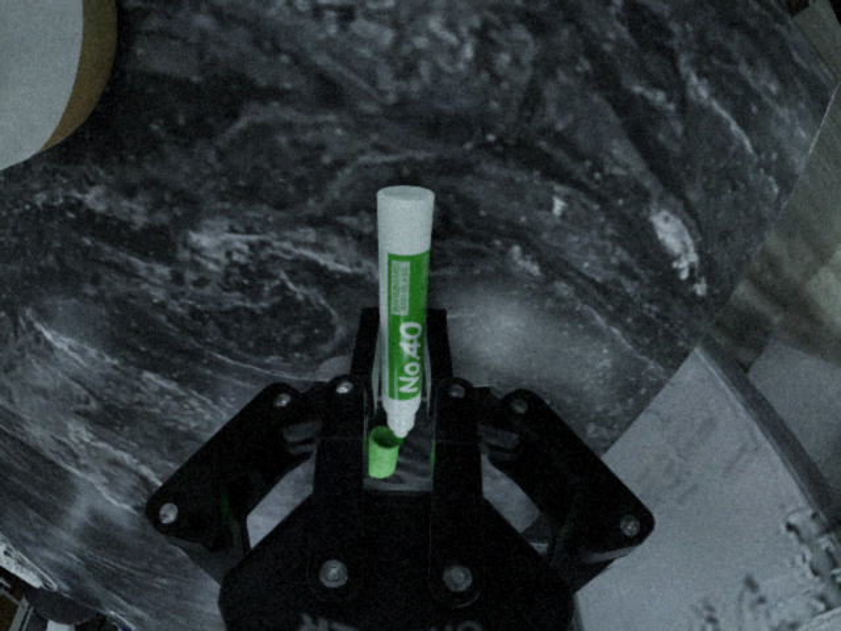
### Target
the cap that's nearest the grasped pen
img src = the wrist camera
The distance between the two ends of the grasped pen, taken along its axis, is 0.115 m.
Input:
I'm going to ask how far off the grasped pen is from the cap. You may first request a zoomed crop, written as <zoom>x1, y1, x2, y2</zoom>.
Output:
<zoom>340, 360, 480, 500</zoom>
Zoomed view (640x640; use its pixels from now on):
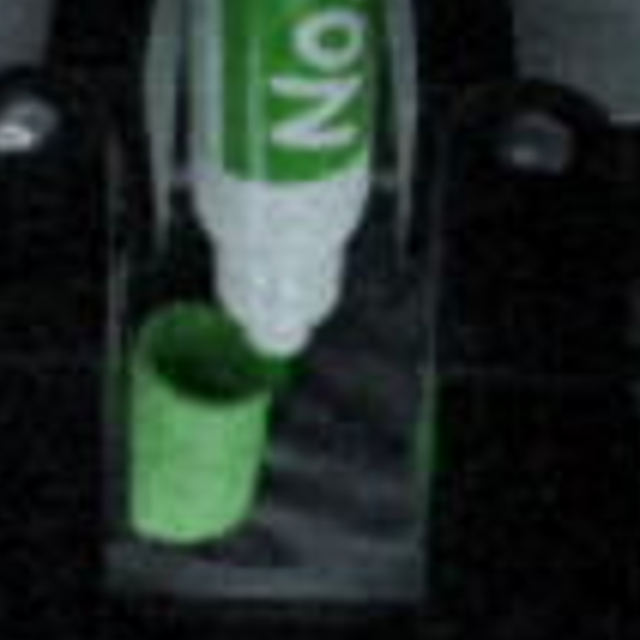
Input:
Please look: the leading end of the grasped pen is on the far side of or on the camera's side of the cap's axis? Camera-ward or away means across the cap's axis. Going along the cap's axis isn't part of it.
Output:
camera's side
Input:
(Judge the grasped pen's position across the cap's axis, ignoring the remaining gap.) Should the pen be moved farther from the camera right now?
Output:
Yes
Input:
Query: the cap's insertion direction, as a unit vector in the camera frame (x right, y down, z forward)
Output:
[-0.24, 0.83, 0.50]
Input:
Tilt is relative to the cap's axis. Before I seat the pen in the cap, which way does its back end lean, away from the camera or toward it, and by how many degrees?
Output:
Toward the camera, by 3.1 degrees.
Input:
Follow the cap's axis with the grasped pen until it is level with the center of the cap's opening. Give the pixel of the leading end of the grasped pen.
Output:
(260, 421)
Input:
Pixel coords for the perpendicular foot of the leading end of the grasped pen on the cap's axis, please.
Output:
(221, 303)
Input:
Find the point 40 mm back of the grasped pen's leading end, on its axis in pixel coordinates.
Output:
(281, 78)
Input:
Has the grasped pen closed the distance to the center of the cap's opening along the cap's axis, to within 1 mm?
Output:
no
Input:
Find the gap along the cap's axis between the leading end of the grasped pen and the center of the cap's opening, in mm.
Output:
8.3 mm
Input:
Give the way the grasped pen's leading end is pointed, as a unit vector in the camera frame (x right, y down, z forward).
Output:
[-0.04, 0.85, 0.53]
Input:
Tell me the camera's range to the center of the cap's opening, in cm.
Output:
20.8 cm
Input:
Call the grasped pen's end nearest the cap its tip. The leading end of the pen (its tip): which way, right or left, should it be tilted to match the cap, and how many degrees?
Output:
Left, 11.0°
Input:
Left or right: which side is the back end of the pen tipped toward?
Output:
Left
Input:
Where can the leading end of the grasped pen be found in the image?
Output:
(276, 371)
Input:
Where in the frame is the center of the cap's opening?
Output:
(207, 354)
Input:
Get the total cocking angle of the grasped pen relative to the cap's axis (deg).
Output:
11.5 degrees
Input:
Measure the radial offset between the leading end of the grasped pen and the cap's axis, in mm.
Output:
10.3 mm
